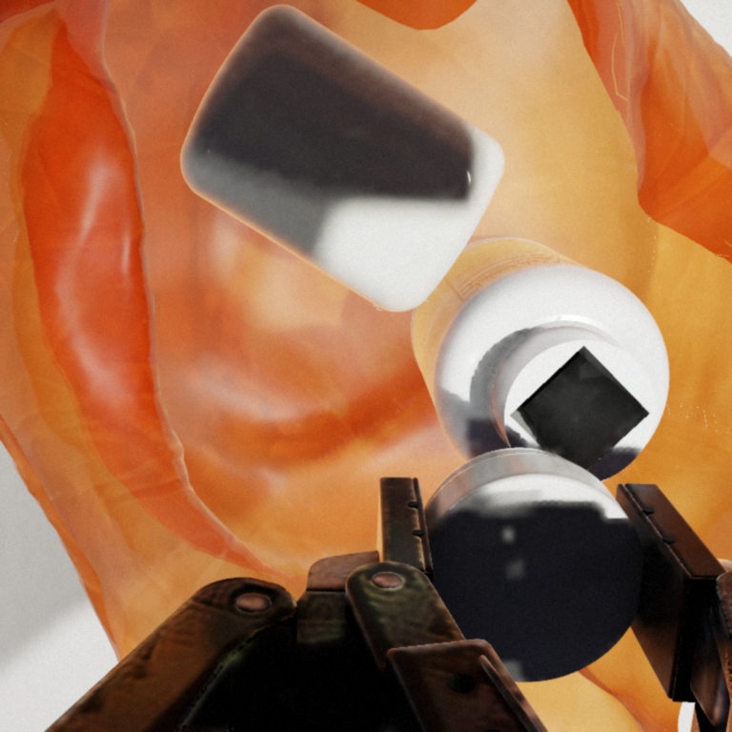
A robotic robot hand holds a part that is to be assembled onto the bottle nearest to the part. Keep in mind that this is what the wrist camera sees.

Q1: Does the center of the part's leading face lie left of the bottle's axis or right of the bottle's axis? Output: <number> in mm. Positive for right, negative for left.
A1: -17.7
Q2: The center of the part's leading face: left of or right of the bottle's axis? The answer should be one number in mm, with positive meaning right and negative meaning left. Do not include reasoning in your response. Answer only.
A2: -17.7
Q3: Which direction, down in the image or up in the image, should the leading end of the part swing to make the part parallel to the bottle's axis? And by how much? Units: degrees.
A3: 1° down
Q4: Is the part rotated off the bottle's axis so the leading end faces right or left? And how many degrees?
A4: 1° right
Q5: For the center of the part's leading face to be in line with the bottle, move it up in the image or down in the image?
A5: Up
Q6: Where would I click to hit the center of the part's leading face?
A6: (514, 538)
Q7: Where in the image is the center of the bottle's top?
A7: (579, 414)
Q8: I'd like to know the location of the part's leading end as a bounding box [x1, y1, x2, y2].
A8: [418, 448, 610, 624]
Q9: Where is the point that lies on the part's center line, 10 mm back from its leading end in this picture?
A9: (524, 563)
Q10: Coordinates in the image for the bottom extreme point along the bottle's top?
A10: (575, 486)
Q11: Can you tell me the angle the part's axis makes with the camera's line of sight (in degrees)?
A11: 28
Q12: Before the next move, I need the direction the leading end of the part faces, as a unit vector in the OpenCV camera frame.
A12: [-0.01, -0.26, 0.97]
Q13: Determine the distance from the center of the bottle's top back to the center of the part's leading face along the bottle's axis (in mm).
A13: 23.3
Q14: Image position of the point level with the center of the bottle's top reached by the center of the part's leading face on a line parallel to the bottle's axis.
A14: (492, 491)
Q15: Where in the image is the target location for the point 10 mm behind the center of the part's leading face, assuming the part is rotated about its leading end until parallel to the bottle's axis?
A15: (525, 563)
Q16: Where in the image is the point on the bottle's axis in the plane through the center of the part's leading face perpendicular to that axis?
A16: (614, 452)
